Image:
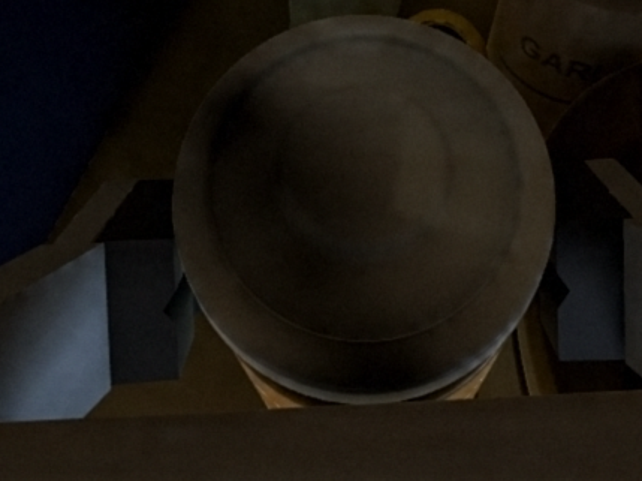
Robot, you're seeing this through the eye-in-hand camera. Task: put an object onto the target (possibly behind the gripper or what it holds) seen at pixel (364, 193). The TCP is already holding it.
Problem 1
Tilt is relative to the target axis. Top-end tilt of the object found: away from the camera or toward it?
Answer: The top end is tilted 4° away from the camera.
